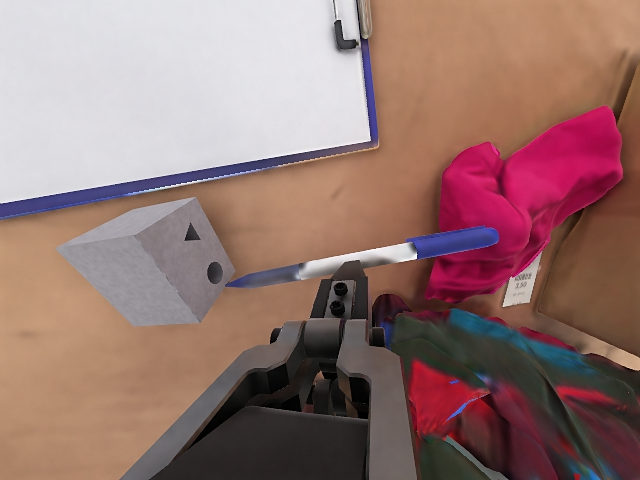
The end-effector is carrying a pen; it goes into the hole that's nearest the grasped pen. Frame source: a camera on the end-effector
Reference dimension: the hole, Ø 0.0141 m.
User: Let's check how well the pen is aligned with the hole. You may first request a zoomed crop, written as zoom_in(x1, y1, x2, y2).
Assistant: zoom_in(170, 250, 270, 350)
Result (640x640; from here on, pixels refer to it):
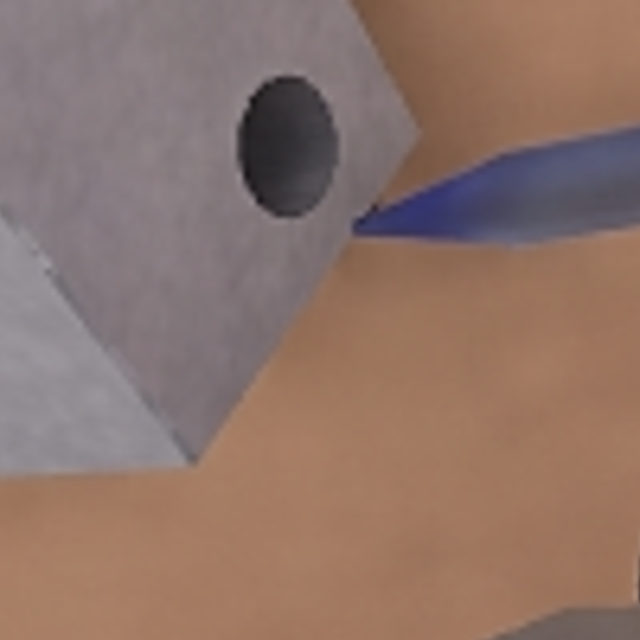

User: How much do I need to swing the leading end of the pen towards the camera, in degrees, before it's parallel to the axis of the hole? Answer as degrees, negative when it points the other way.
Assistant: -7

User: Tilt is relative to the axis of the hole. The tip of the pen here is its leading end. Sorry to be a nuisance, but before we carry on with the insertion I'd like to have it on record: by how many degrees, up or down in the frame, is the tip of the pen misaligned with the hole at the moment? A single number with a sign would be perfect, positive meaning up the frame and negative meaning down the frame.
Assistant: -5°

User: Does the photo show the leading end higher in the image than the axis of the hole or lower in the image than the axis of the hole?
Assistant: lower

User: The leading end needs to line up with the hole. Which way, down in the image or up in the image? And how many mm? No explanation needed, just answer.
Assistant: up, 8.6 mm
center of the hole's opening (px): [290, 146]
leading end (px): [355, 228]
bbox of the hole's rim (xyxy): [237, 74, 337, 218]
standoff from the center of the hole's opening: 8.4 mm
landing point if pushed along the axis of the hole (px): [280, 235]
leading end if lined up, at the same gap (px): [364, 138]
